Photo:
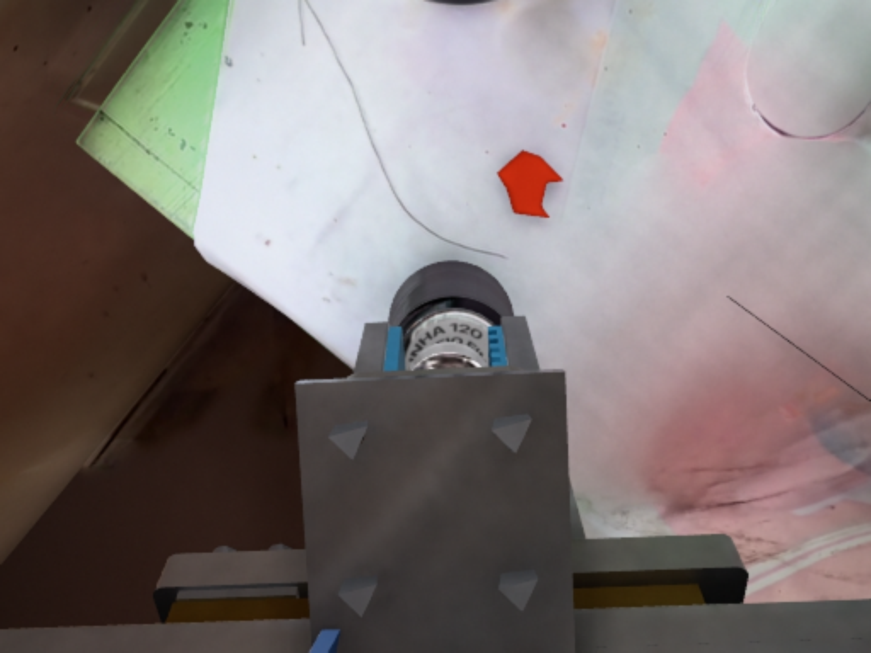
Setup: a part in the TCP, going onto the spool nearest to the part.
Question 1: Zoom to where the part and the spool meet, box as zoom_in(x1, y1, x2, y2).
zoom_in(290, 260, 550, 520)
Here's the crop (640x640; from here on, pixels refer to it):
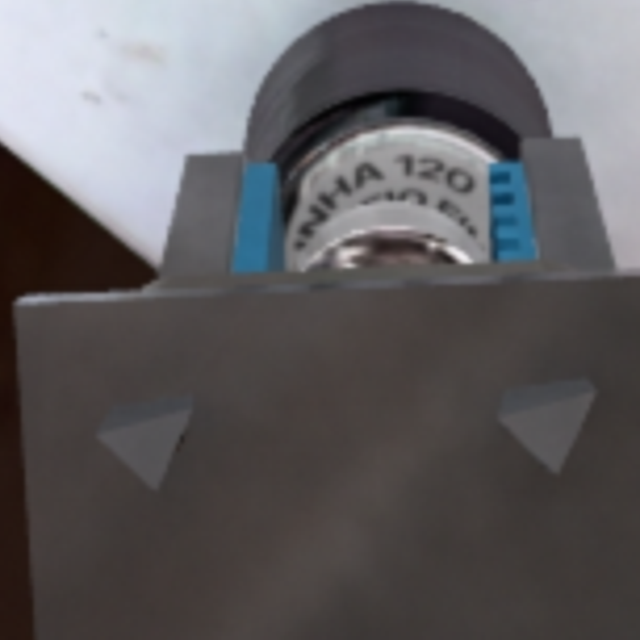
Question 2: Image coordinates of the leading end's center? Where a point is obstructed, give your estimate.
[392, 296]
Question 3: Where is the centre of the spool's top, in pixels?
[405, 268]
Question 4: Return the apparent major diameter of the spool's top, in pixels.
293 px
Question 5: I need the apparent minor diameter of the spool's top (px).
285 px
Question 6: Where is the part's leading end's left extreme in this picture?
[288, 295]
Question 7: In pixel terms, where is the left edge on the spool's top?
[258, 268]
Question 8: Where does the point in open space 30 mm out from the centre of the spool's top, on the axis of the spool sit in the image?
[411, 327]
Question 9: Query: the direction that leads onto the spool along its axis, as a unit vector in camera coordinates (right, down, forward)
[0.01, -0.12, 0.99]
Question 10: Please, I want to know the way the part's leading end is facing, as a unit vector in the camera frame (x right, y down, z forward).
[0.02, -0.32, 0.95]
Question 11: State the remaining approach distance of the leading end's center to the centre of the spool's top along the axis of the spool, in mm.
Unclear when looking along the axis: probably 8 to 30 mm. A side view would settle it.
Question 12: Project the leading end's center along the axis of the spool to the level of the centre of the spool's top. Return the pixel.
[391, 272]
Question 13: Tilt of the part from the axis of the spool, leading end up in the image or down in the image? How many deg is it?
Hard to tell from this view: probably between 33.0 degrees up and 5.0 degrees up. I'd look again from closer, or from another side.
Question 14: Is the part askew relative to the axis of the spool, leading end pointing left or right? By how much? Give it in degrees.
Hard to tell from this view: probably between 21.0 degrees left and 8.0 degrees right. I'd look again from closer, or from another side.
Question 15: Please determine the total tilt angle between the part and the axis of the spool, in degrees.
11.9 degrees
